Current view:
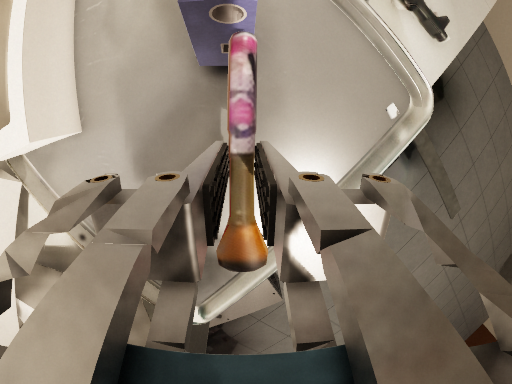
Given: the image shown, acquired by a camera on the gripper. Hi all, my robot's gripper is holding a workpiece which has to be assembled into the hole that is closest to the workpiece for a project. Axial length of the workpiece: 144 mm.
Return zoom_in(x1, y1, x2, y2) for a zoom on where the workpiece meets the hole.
zoom_in(150, 0, 320, 170)
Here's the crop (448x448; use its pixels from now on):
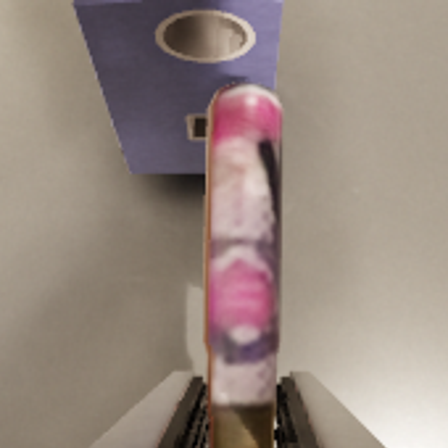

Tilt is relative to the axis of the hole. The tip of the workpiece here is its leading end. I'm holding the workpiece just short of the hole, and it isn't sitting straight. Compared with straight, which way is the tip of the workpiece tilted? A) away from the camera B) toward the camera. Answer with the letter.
B

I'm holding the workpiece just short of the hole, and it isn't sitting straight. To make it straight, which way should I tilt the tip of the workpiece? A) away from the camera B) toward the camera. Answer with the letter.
A

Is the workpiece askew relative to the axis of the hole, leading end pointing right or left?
Left

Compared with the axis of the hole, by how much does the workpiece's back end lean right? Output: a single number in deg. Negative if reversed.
+2.4

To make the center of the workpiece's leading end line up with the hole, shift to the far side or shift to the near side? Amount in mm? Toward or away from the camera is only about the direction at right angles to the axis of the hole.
Near side, 6.3 mm

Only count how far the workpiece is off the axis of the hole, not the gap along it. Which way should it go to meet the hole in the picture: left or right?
Left

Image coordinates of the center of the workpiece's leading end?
(245, 93)

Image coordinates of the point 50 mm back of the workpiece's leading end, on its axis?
(242, 305)

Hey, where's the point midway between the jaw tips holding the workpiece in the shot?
(241, 422)

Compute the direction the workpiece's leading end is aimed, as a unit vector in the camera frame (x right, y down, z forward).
[0.01, -0.98, -0.19]

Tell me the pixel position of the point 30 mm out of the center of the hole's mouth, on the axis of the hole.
(193, 142)

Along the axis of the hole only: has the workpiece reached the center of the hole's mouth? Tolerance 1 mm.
No

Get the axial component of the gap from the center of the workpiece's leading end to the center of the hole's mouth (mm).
11.4 mm

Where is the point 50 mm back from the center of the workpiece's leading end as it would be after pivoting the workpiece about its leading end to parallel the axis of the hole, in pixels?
(234, 296)

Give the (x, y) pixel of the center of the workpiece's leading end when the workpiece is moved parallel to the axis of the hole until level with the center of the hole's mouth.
(248, 56)
